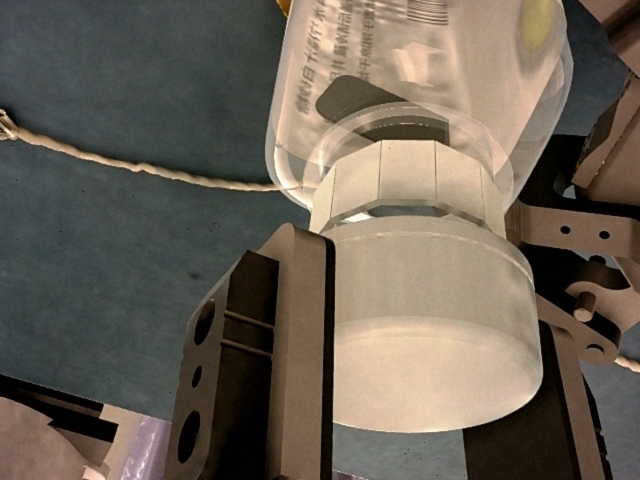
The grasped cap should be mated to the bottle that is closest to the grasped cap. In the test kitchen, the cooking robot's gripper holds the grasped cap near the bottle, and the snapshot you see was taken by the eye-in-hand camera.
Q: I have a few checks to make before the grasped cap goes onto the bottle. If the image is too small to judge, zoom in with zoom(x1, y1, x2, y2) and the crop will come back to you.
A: zoom(250, 100, 630, 480)
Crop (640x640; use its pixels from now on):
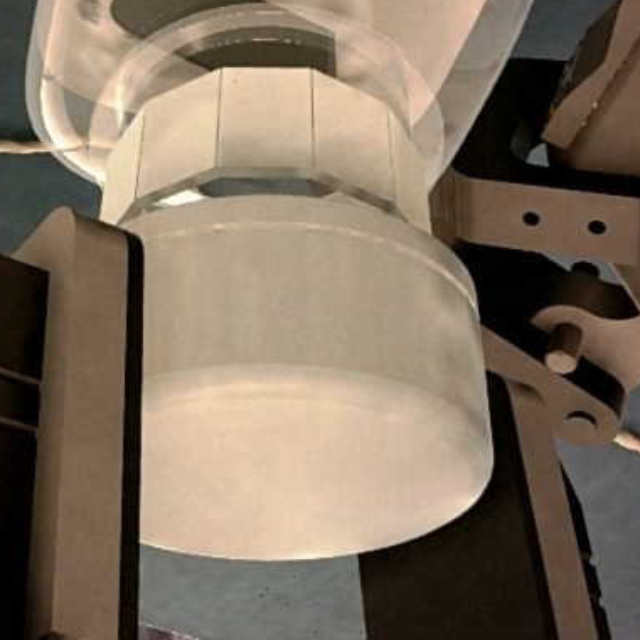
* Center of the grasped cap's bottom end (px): [261, 313]
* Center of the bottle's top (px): [261, 287]
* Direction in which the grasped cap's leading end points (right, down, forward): [0.05, -0.83, 0.55]
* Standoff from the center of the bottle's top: 0.63 cm
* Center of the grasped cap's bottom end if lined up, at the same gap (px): [260, 334]

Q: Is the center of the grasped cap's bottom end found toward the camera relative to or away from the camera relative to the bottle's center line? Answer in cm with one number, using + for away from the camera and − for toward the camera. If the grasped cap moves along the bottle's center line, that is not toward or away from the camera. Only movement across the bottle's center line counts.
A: -0.33

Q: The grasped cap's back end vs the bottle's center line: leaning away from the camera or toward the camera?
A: Away
